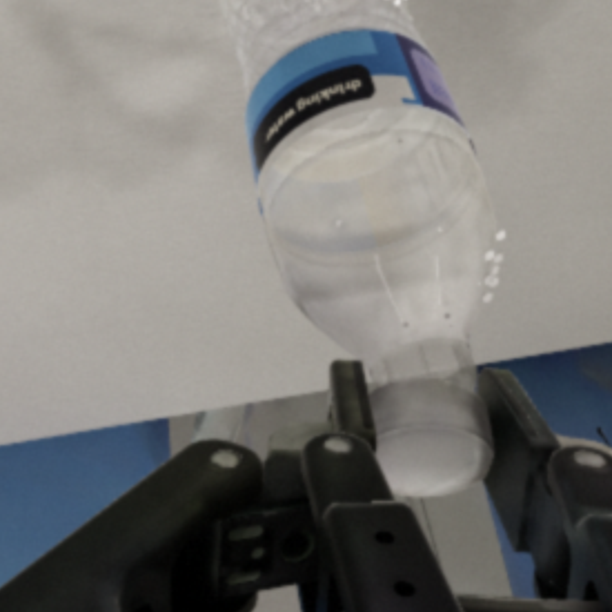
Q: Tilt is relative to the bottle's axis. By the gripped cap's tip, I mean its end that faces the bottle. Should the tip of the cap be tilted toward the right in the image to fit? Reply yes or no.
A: no
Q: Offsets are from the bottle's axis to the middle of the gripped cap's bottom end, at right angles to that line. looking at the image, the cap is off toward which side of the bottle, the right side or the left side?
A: the left side
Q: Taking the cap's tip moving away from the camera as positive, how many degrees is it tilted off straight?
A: 12°
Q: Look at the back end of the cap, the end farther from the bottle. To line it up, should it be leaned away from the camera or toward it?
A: Away
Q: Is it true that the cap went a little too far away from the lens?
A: No
